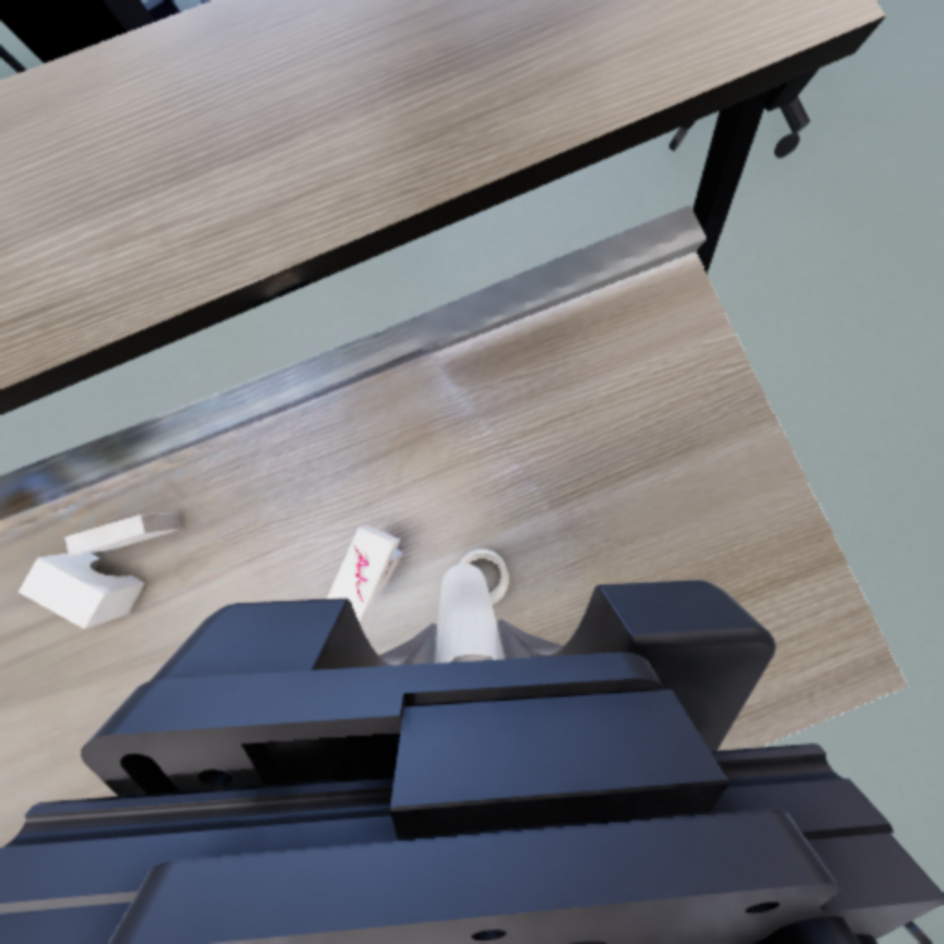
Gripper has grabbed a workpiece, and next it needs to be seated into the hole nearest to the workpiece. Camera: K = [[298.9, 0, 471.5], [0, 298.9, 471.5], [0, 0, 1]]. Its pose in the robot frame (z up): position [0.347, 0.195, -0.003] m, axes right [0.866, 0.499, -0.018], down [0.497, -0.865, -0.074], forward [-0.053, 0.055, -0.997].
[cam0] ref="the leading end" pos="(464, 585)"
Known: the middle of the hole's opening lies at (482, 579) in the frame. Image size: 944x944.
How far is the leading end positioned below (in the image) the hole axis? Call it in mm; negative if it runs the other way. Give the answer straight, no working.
-6.2
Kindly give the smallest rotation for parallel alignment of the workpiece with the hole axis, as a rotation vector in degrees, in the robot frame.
[-4, -7, 0]
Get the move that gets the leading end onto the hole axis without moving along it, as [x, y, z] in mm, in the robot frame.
[14.1, 1.0, 0.0]
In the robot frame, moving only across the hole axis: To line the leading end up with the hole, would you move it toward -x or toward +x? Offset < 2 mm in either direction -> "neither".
+x
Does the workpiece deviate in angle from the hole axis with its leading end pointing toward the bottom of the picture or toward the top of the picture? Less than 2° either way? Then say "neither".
Up
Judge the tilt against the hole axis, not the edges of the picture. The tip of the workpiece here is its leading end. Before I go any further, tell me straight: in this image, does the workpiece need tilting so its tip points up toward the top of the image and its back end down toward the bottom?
No
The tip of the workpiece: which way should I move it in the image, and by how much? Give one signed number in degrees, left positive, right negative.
-4°
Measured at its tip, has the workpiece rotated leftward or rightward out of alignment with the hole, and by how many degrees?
Leftward, 4°
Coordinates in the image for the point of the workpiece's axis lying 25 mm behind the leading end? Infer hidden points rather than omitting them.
(465, 603)
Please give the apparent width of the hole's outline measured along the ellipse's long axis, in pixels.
43 px
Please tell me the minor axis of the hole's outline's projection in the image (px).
42 px
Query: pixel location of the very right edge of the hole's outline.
(503, 579)
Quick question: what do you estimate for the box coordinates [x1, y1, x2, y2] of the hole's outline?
[461, 558, 503, 600]
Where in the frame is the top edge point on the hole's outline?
(482, 557)
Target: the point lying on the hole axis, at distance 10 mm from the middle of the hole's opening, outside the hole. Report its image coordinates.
(482, 583)
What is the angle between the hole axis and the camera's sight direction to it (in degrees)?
16°
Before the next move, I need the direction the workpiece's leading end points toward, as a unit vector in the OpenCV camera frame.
[-0.05, -0.05, 1.00]
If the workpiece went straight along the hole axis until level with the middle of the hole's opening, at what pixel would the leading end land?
(466, 571)
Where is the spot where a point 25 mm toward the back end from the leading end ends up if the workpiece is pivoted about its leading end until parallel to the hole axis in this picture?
(462, 598)
